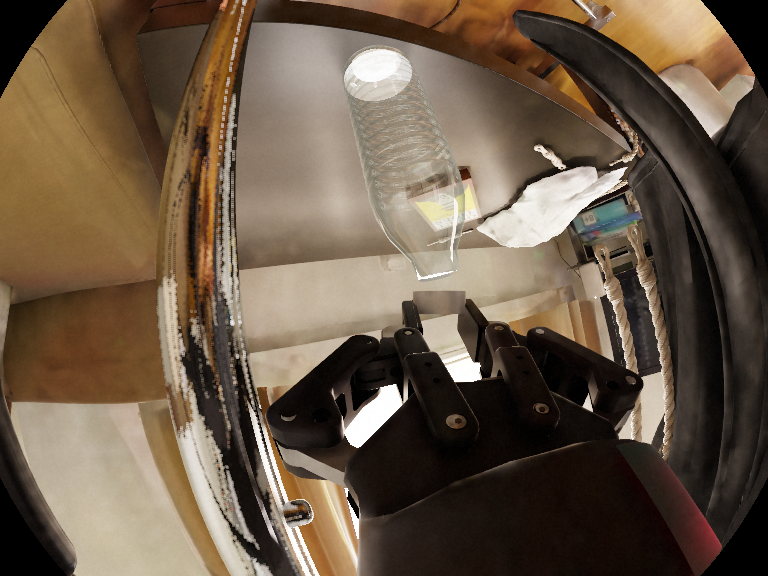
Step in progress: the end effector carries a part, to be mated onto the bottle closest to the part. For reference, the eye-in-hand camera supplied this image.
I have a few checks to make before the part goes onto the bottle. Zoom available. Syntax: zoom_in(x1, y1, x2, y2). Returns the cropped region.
zoom_in(380, 230, 480, 330)
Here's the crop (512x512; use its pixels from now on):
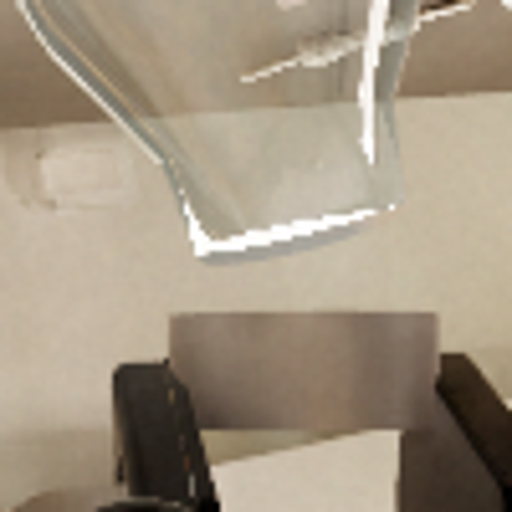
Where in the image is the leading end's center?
[303, 315]
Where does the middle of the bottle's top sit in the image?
[303, 233]
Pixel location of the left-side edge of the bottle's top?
[196, 261]
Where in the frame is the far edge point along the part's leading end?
[307, 319]
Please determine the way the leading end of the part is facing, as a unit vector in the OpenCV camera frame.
[0.00, -1.00, 0.04]
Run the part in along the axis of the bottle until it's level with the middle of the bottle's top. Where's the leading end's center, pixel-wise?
[280, 227]
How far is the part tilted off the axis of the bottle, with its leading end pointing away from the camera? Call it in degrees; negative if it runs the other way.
-5
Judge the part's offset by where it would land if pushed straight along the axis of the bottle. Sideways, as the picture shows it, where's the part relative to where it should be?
Too far left
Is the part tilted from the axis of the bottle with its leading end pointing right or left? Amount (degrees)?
Right, 14°
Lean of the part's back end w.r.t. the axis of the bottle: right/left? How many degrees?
Left, 14°
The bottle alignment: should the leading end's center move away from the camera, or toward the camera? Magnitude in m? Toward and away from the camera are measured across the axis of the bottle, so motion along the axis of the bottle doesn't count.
Unclear from this view: probably between 0.002 m toward and 0.012 m away. I'd look again from closer, or from another side.
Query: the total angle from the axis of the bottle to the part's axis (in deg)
15°
